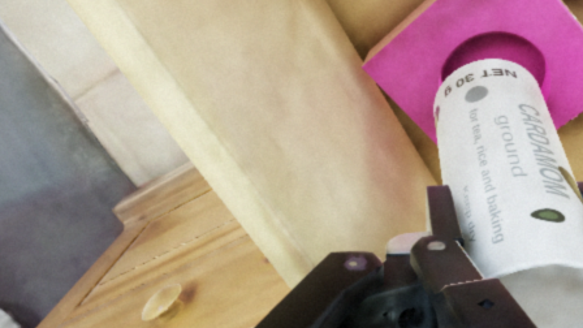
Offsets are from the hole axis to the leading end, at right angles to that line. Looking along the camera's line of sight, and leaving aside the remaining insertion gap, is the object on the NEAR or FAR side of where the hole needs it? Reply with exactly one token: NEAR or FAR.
NEAR
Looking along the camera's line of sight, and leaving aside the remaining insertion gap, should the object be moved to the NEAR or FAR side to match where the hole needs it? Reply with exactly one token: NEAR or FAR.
FAR
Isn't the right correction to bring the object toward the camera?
No
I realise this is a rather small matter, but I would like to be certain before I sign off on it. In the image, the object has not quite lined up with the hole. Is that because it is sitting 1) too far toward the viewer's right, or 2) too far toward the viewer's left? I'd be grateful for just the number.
2
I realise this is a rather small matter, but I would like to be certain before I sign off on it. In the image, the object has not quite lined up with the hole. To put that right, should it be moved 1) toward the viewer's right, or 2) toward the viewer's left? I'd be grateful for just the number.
1
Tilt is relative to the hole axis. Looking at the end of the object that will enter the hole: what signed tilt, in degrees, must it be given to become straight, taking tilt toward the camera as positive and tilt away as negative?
-13.5°
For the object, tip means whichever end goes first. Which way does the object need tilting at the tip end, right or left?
Right
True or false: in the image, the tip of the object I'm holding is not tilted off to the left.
False
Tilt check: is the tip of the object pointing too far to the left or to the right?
left
